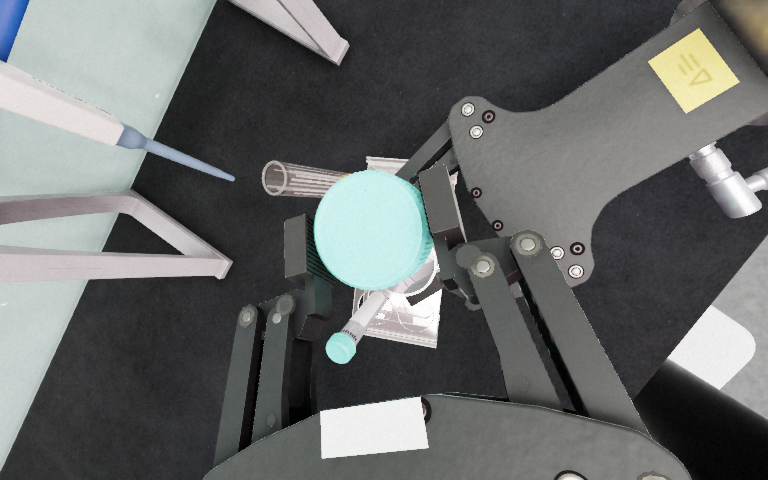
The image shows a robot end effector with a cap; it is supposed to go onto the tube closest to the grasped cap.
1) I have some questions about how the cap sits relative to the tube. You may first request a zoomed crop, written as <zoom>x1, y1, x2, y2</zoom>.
<zoom>260, 140, 480, 360</zoom>
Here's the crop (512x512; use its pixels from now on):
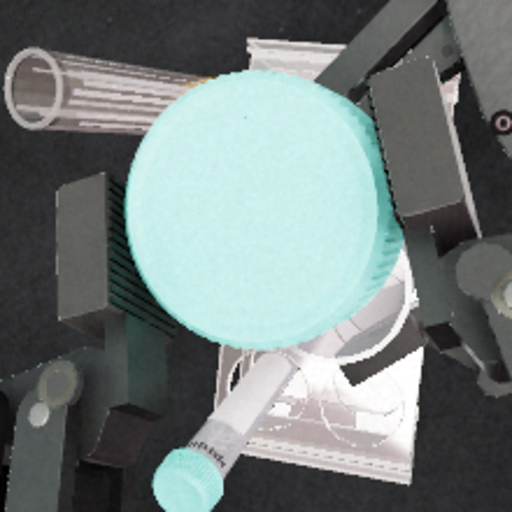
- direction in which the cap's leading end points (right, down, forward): [0.27, -0.04, 0.96]
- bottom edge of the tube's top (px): (331, 365)
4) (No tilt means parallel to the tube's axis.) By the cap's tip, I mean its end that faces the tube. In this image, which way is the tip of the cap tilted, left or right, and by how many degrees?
Right, 4.3 degrees
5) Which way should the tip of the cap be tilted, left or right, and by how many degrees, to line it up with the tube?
Left, 4.3 degrees
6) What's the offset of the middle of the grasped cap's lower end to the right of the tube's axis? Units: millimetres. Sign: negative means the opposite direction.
-3
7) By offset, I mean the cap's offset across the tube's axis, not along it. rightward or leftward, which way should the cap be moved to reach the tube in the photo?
rightward
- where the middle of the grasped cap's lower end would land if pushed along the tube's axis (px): (316, 207)
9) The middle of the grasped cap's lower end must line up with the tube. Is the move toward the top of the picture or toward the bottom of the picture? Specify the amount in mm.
14 mm down
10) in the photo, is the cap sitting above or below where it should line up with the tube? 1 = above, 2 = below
1
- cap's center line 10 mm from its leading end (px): (256, 211)
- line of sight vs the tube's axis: 10.5°
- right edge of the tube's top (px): (413, 287)
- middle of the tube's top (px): (331, 286)
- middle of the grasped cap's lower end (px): (279, 210)
